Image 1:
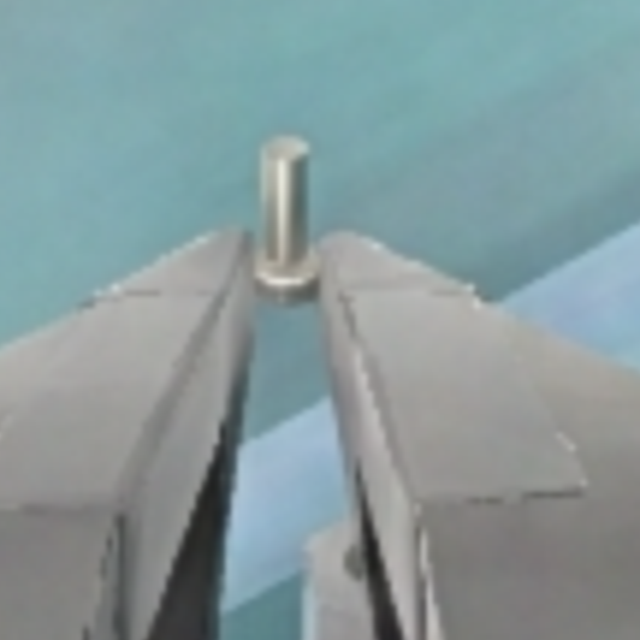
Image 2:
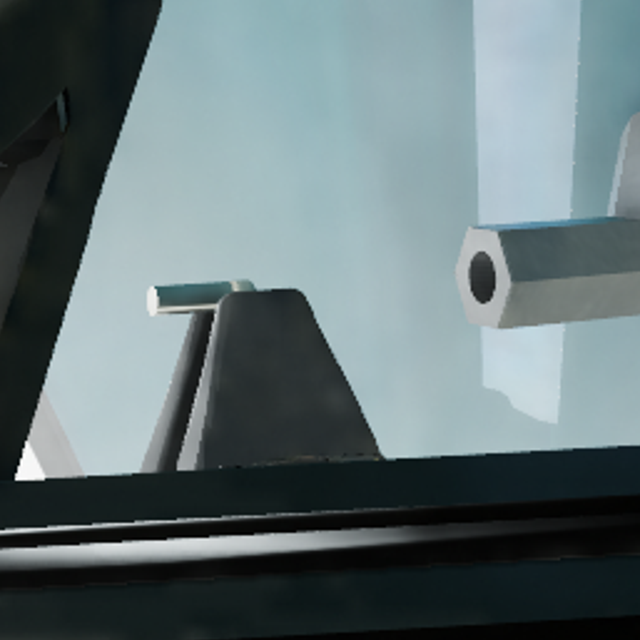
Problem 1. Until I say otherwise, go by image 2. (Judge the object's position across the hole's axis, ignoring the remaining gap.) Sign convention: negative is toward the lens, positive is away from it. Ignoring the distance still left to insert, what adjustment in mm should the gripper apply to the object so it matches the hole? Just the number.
-9.6

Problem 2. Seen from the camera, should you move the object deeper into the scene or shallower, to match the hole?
Shallower

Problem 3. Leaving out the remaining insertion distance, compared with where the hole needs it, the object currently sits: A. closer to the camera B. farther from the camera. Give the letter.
B

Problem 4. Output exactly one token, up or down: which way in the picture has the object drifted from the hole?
down
